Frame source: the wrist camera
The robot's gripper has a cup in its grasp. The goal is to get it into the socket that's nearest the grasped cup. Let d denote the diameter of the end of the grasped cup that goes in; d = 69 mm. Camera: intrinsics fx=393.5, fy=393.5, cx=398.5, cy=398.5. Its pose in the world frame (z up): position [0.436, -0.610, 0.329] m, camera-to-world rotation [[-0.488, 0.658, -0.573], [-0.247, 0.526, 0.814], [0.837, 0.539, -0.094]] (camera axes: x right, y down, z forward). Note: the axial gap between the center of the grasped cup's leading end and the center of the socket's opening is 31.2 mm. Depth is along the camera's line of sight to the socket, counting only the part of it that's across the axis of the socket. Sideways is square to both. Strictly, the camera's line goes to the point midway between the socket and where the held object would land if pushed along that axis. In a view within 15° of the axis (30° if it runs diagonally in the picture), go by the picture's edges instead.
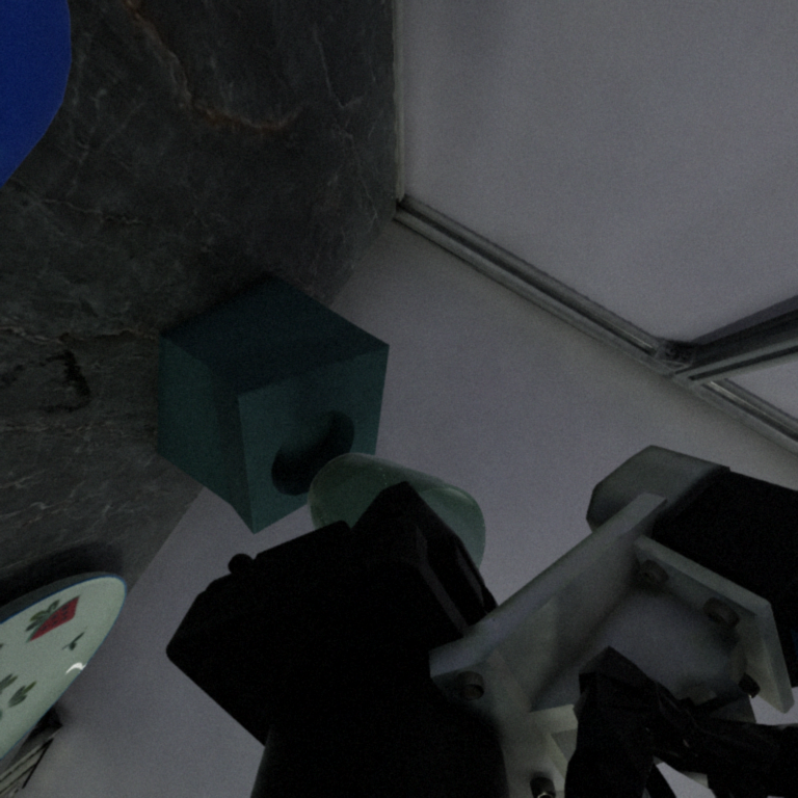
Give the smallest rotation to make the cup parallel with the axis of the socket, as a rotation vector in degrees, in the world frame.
[-24, -8, 4]
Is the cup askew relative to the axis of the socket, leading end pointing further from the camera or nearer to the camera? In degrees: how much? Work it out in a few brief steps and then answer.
If it were straight, the cup would be seen about 61° from end-on
It's seen about 35° from end-on
Its rear end leans 61 - 35 = 26° nearer to the camera, so its leading end points further from the camera
=> 26° further
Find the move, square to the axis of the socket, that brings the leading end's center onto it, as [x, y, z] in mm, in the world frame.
[-0.4, -15.6, -6.1]
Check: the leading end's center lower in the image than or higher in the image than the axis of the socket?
lower
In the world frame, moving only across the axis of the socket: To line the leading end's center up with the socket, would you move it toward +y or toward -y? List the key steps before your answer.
Move toward the bottom of the picture ≈ -4.7 mm, along [0.93, 0.34, -0.15]
Move further from the camera ≈ -16.1 mm, along [-0.25, 0.87, 0.42]
y: -4.7 × 0.34 + -16.1 × 0.87 = -15.6 mm
=> -y
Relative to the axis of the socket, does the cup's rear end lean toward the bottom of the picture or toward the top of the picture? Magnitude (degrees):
1° up
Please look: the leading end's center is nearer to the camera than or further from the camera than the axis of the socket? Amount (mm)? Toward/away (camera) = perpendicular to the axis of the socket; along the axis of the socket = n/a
16.1 mm further
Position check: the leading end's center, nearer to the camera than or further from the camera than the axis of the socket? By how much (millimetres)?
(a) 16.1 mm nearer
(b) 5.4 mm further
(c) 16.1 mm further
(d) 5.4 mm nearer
c
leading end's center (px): (348,493)
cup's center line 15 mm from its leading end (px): (357,501)
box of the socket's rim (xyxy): [271, 410, 354, 495]
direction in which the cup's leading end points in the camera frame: [-0.53, -0.19, 0.83]
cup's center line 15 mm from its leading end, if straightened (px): (362,506)
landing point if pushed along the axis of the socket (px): (321,467)
